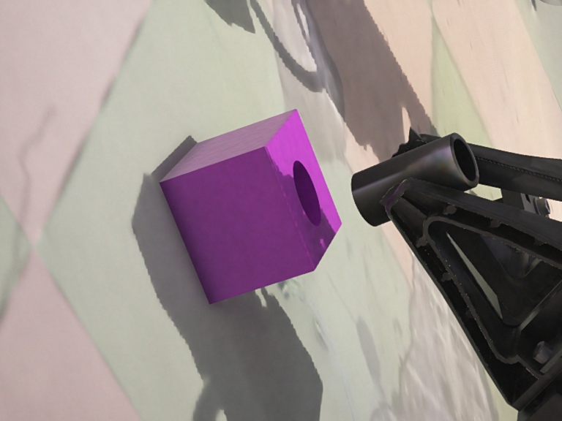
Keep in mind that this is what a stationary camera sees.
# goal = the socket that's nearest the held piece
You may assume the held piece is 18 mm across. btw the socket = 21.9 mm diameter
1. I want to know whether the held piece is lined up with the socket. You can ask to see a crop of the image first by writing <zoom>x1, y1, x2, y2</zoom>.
<zoom>230, 100, 510, 380</zoom>
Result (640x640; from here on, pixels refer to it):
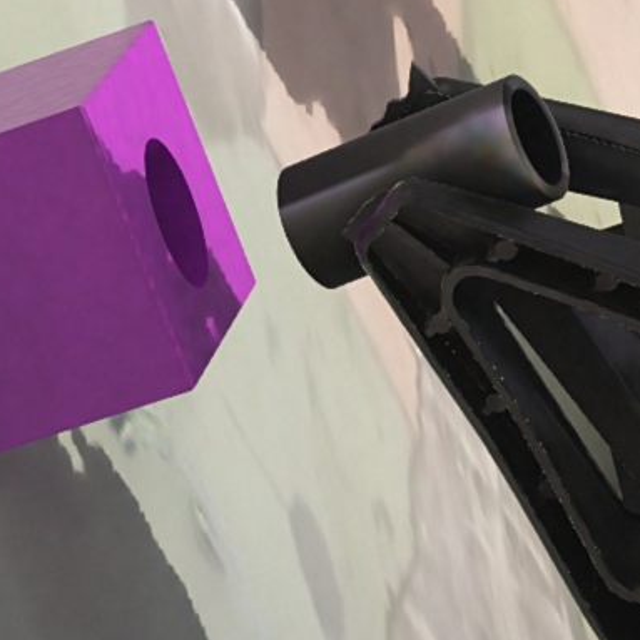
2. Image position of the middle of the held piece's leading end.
(309, 228)
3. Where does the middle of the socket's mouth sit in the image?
(176, 213)
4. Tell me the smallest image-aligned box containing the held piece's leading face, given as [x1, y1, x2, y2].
[275, 166, 343, 290]
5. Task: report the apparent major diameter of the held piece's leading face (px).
131
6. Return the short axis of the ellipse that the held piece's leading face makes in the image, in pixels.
51
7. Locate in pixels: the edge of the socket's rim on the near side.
(156, 219)
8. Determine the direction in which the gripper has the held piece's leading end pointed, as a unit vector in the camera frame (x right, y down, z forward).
[-0.84, 0.34, 0.43]
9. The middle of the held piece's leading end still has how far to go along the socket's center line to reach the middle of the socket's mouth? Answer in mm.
17.7 mm
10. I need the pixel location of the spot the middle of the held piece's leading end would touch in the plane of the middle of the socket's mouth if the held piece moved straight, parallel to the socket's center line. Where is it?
(191, 267)
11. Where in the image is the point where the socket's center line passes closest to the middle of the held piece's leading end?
(294, 173)
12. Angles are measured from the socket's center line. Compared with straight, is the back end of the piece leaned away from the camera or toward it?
Toward the camera
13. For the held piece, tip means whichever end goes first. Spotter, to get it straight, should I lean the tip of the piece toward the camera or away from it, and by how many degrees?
Toward the camera, 9°
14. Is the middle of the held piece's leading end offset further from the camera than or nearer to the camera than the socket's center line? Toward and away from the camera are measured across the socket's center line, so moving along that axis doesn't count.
nearer
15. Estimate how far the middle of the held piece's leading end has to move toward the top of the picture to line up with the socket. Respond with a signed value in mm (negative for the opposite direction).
7.8
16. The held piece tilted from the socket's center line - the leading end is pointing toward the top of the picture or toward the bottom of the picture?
down
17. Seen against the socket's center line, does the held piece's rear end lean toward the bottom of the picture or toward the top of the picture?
up
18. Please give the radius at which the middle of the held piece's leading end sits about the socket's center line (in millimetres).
7.9
